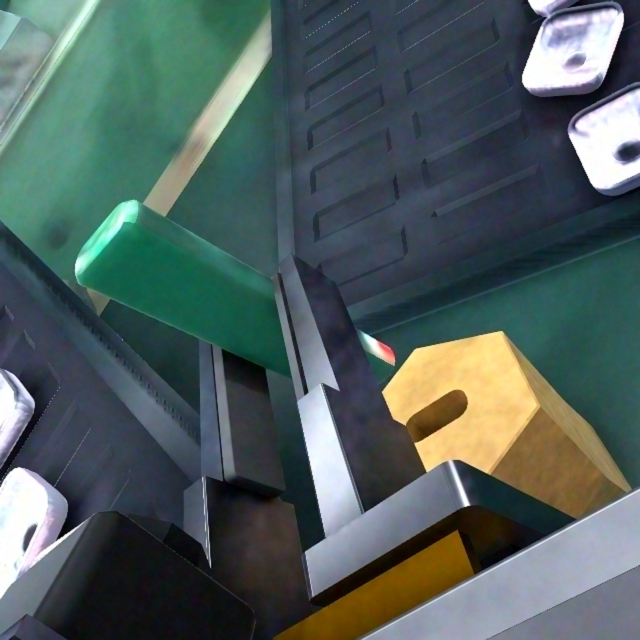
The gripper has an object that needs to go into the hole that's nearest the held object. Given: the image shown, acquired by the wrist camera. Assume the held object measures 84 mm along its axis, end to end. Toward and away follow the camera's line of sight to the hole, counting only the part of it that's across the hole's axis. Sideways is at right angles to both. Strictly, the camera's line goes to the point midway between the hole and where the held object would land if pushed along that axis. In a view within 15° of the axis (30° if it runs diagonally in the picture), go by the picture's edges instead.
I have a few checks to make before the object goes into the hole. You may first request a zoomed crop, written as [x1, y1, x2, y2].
[140, 130, 510, 500]
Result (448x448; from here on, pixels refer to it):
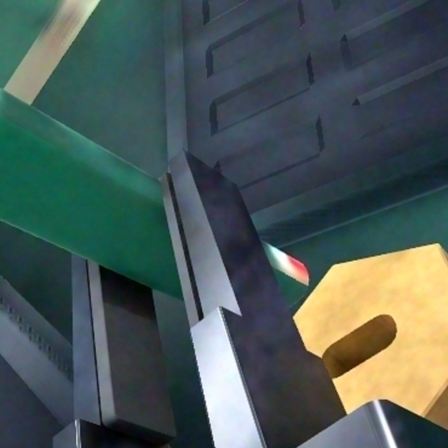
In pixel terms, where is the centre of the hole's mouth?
[357, 346]
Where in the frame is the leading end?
[277, 299]
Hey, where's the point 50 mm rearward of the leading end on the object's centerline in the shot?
[112, 214]
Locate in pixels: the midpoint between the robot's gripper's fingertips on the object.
[153, 222]
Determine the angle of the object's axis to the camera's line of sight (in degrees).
44°
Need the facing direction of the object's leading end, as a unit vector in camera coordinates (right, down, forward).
[0.67, 0.38, 0.64]
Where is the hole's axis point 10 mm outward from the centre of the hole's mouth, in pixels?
[333, 324]
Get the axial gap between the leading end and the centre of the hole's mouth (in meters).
0.022 m
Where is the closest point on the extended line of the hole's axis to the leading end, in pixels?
[302, 296]
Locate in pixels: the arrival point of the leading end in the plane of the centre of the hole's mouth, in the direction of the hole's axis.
[331, 347]
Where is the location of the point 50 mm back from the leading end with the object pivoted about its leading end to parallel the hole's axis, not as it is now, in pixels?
[122, 162]
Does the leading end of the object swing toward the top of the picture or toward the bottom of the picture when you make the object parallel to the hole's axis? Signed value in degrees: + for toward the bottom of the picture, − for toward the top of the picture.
10
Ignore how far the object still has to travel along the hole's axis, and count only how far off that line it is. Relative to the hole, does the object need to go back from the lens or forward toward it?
Forward toward the lens, 7 mm.
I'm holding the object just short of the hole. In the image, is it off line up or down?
down
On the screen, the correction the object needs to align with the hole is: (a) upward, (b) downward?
(a) upward
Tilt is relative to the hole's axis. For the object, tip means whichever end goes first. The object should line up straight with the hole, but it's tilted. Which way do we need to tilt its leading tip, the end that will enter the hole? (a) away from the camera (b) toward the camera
b
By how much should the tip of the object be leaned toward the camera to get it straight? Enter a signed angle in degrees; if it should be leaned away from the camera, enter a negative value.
12°
